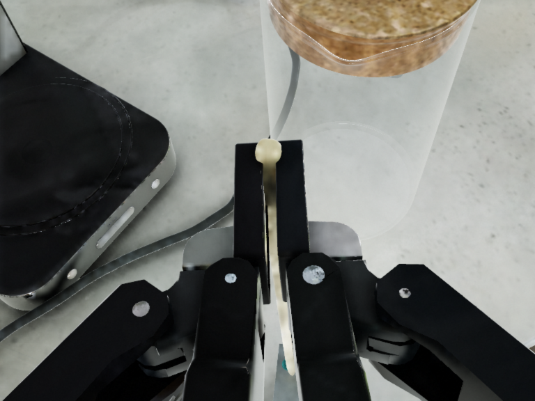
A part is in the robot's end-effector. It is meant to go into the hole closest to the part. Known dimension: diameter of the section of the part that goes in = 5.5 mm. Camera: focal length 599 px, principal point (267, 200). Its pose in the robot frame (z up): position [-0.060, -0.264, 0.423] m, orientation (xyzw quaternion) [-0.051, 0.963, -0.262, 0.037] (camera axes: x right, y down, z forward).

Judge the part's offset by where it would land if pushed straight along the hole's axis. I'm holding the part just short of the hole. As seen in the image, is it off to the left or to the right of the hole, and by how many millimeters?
To the right, 2.3 mm
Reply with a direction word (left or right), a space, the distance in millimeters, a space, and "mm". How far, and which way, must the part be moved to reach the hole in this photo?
left 2.3 mm
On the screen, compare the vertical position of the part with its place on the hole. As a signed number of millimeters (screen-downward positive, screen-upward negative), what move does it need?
-6.1 mm
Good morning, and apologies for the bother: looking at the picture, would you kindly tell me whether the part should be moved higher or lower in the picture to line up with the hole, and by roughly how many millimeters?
Higher, by 6.1 mm
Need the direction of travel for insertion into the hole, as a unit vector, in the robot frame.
[0.00, 0.00, -1.00]
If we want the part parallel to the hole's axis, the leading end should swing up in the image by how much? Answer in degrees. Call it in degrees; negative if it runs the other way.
0
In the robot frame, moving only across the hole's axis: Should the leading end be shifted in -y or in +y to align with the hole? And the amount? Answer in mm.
5.8 mm -y
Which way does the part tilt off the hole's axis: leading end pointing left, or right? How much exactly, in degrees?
1° right
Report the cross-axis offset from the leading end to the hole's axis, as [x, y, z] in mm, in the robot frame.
[3.0, -5.8, 0.0]
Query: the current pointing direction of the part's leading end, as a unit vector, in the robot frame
[-0.02, -0.01, -1.00]
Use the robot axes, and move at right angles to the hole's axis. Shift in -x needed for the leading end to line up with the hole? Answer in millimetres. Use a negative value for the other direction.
-3.0
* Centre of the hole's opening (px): (287, 364)
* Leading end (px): (292, 373)
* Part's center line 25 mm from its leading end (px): (290, 361)
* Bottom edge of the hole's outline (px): (288, 370)
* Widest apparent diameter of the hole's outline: 11 px
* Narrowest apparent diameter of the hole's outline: 11 px
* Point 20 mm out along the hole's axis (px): (287, 354)
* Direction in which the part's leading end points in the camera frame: [0.06, 0.50, 0.86]
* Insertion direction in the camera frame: [0.05, 0.51, 0.86]
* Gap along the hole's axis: 3.0 mm
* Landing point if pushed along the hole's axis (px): (292, 375)
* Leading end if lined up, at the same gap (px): (287, 362)
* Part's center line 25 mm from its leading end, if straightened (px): (291, 361)
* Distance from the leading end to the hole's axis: 6.5 mm
